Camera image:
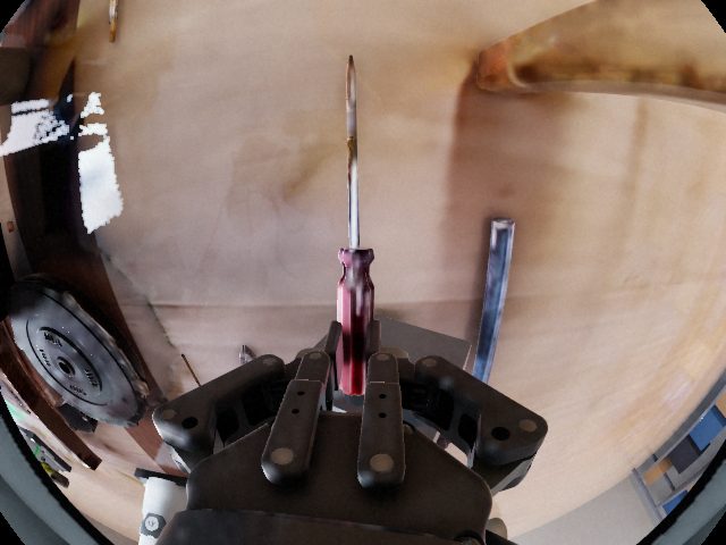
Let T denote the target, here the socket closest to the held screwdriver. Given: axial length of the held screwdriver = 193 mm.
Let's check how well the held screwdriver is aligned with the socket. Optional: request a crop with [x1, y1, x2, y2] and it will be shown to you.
[270, 290, 460, 480]
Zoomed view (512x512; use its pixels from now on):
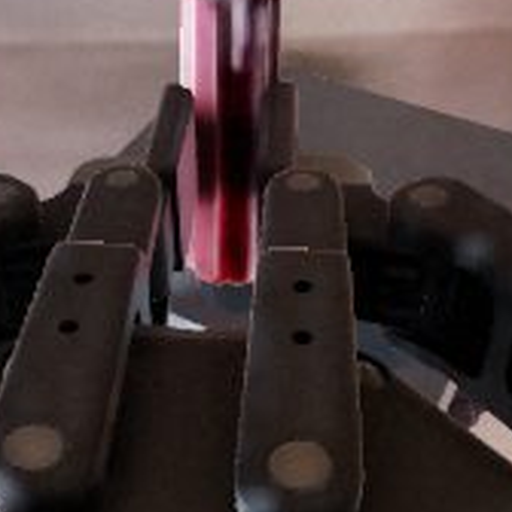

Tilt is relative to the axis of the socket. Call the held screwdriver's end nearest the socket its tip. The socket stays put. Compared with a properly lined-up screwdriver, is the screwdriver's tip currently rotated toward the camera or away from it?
The tip is rotated 19° toward the camera.

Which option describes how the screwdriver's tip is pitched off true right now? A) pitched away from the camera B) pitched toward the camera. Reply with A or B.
B

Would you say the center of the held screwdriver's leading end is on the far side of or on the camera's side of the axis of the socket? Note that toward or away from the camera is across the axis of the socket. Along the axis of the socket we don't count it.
Camera's side

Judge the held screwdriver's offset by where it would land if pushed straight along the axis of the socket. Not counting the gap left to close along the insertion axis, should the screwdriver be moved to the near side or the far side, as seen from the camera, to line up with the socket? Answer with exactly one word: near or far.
far

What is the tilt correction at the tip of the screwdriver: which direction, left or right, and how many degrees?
Right, 3°

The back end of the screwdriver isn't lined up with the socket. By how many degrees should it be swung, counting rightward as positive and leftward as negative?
-3°

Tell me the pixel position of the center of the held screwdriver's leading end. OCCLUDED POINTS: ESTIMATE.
(229, 269)

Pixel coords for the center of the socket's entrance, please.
(244, 276)

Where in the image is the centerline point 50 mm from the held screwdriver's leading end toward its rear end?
(228, 57)

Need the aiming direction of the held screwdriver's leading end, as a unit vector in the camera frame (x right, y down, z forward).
[-0.01, 0.98, 0.18]

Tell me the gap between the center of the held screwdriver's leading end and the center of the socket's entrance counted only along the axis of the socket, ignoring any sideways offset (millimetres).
14.4 mm

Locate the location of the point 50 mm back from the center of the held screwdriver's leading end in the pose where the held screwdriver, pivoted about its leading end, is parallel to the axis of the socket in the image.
(218, 98)

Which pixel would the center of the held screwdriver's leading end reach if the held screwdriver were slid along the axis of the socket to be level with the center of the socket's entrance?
(231, 306)
